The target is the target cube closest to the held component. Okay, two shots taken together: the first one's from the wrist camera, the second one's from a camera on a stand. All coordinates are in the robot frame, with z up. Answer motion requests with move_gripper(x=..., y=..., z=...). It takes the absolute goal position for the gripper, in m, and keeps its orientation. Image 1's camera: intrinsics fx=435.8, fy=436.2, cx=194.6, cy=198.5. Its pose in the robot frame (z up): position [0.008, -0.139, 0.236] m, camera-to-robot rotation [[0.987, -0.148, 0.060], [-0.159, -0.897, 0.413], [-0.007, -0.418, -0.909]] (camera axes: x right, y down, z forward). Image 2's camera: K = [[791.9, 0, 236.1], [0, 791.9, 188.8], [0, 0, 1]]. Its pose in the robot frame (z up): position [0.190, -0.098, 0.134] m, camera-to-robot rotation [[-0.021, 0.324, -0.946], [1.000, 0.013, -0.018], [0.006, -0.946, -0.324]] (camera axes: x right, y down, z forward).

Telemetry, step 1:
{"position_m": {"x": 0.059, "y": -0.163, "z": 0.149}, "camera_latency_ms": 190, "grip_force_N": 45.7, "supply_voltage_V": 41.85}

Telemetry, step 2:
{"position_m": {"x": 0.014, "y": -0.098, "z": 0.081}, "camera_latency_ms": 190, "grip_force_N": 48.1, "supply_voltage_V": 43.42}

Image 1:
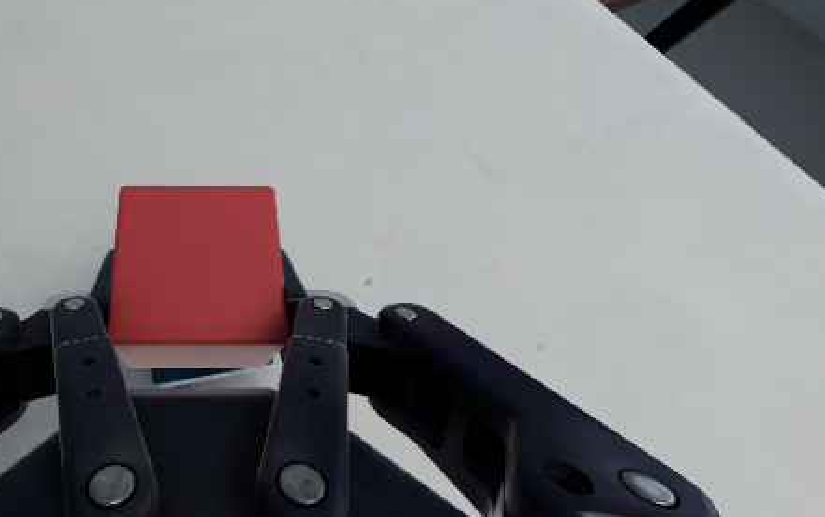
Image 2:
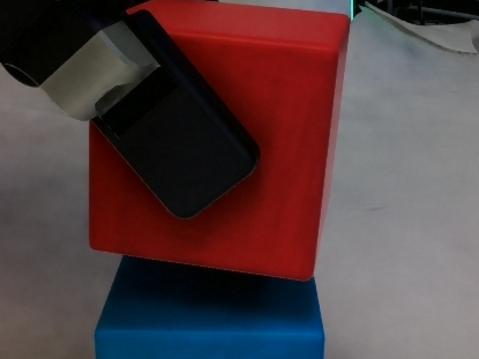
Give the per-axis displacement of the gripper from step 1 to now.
{"x": -0.045, "y": 0.065, "z": -0.068}
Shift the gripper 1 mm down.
move_gripper(x=0.014, y=-0.098, z=0.080)
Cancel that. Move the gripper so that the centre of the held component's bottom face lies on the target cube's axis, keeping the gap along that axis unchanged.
move_gripper(x=0.017, y=-0.099, z=0.081)
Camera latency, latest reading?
190 ms
